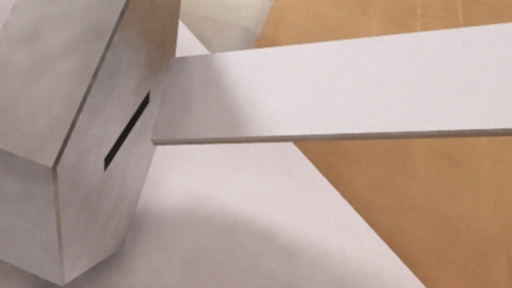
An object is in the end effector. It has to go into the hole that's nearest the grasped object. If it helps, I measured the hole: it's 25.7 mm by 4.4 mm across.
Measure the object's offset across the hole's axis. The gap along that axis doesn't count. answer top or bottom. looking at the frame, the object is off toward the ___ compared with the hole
top

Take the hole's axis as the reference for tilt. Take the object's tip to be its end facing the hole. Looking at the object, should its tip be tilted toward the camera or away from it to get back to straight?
toward

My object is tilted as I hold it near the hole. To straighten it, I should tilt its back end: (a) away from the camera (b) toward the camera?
a

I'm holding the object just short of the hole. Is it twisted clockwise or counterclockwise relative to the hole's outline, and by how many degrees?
Counterclockwise, 15 degrees.

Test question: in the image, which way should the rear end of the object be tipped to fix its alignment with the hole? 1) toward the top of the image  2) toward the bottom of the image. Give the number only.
2

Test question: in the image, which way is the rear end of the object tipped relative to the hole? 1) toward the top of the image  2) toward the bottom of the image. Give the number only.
1

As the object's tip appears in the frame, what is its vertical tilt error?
Tip tilted down
